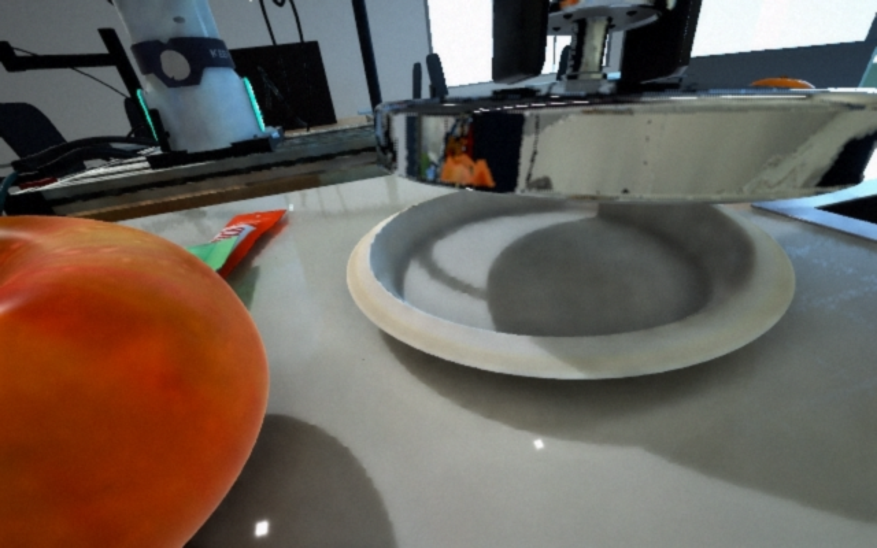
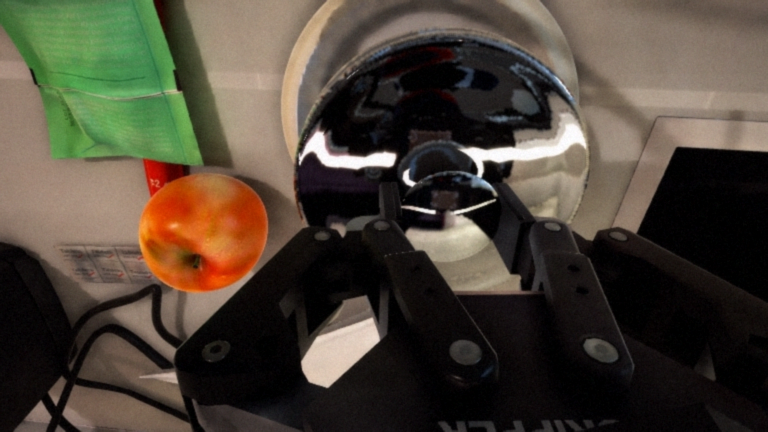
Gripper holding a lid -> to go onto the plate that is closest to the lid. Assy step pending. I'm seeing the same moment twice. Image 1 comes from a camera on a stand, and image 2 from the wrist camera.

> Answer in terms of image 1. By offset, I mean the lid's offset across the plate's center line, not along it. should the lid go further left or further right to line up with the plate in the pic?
further left

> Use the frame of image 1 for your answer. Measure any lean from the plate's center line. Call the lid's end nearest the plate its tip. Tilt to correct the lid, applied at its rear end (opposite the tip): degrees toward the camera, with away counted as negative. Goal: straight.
5.4°

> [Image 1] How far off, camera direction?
6 mm too close to the camera.

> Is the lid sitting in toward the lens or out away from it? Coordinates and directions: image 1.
in

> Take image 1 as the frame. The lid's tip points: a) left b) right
a

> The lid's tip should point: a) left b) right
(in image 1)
b

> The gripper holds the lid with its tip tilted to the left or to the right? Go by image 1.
The tip is tilted to the left.
